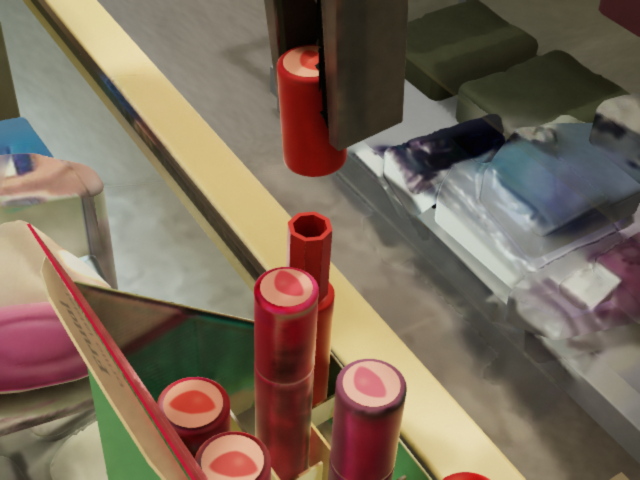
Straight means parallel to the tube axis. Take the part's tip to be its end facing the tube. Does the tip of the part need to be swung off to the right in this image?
No.
